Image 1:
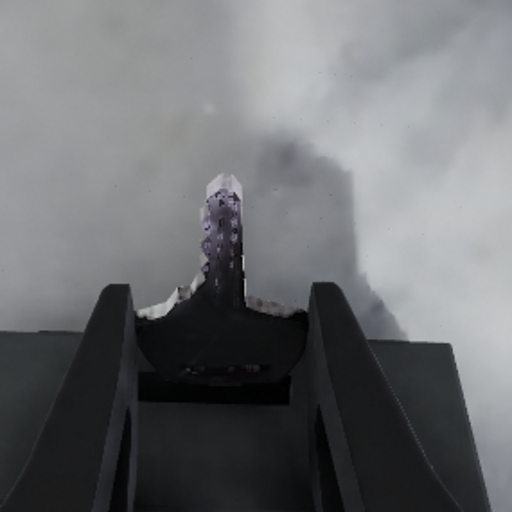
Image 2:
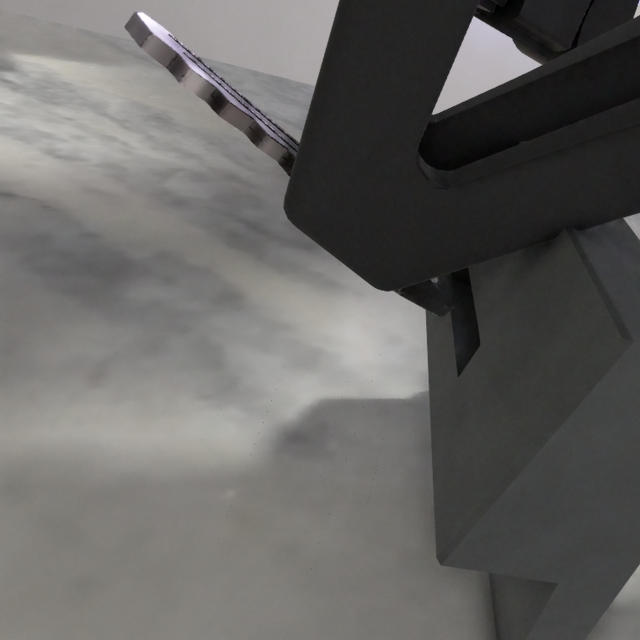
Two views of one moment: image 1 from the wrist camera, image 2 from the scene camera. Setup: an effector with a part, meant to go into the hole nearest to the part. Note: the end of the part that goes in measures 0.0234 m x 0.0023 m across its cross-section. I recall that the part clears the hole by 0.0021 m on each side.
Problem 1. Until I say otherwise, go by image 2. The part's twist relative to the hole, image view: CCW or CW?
CCW
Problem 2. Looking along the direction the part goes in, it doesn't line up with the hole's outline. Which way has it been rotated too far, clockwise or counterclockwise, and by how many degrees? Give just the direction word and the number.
counterclockwise 2
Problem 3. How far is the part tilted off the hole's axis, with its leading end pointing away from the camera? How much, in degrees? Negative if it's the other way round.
7
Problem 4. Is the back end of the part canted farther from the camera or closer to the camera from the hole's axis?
closer
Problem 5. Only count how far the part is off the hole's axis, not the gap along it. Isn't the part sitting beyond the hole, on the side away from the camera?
Yes
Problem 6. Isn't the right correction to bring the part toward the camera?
Yes
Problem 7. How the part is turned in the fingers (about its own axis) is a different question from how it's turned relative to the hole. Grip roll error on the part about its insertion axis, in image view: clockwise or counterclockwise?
clockwise
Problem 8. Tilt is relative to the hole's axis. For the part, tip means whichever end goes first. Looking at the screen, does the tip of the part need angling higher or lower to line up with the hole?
Higher
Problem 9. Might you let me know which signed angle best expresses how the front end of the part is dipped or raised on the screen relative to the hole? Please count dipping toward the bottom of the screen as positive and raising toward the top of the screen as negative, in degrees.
+16°
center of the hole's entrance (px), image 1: (200, 387)
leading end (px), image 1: (221, 379)
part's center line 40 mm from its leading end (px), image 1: (224, 215)
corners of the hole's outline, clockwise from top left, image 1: (113, 370), (291, 375), (292, 406), (107, 400)
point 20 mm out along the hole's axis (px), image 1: (198, 285)
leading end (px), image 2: (449, 289)
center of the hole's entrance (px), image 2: (461, 304)
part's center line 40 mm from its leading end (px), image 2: (188, 65)
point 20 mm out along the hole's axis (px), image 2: (328, 248)
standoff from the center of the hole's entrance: 1.8 mm
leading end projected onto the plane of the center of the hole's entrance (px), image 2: (459, 294)
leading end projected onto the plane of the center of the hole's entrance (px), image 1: (221, 388)
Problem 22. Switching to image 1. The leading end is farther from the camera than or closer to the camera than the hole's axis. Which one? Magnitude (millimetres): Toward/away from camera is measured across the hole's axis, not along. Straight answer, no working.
closer, 0.1 mm
